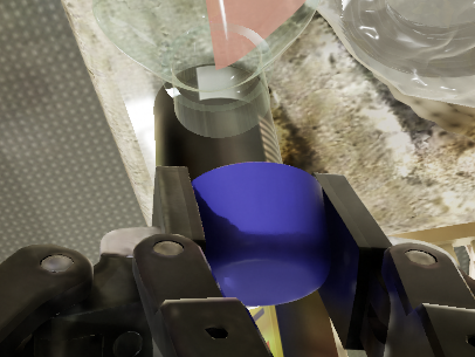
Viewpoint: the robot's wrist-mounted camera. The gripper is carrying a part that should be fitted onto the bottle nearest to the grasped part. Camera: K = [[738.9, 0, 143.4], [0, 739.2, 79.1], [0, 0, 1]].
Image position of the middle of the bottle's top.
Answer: [222, 104]

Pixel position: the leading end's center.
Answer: [251, 198]

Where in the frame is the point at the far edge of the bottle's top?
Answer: [227, 137]

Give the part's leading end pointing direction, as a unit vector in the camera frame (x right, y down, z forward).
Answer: [0.01, -0.78, 0.63]

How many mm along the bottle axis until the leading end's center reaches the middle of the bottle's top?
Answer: 37 mm

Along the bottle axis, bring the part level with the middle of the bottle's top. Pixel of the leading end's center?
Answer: [232, 86]

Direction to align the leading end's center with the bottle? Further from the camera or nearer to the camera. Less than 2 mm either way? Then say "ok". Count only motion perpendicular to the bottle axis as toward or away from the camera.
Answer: further

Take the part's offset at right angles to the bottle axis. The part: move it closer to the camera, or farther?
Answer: Farther

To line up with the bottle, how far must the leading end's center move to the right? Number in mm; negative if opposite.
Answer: -3

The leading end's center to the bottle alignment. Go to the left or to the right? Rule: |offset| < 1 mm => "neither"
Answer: left

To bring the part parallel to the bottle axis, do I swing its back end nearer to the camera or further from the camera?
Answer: nearer

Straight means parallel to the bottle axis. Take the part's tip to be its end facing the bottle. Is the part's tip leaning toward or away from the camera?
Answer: It's leaning toward the camera.

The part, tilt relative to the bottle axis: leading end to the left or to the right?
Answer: right

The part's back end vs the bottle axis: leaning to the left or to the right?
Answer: left
